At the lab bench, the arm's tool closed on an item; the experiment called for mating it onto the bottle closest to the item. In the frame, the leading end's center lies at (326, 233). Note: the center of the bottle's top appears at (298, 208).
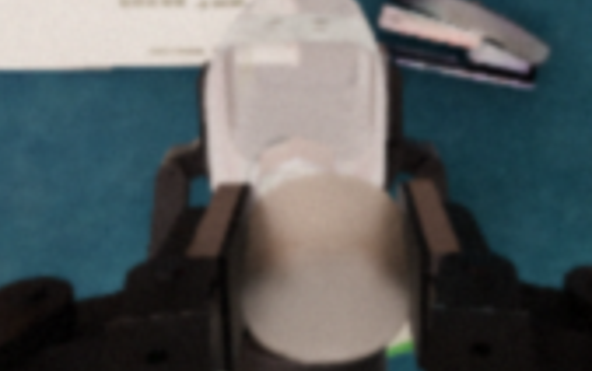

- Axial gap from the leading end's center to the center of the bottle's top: 32.5 mm
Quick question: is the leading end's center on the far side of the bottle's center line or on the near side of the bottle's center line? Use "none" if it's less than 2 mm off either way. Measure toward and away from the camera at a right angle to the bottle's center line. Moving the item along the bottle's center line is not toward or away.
Near side
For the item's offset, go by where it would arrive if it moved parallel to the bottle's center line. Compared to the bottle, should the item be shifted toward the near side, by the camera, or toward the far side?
Toward the far side, 8.7 mm.
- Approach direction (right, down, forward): [-0.08, -0.30, 0.95]
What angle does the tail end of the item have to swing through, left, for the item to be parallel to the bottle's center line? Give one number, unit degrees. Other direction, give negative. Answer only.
-1
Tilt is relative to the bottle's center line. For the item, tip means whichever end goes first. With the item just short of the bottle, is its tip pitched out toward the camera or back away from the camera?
Out toward the camera
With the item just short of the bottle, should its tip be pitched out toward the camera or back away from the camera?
Back away from the camera
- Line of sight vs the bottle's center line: 24°
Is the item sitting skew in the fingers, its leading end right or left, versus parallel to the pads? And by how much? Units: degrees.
0°
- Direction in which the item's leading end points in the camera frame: [-0.05, -0.58, 0.82]
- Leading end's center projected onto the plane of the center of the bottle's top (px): (324, 175)
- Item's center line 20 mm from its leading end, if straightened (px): (328, 281)
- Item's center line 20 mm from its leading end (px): (326, 309)
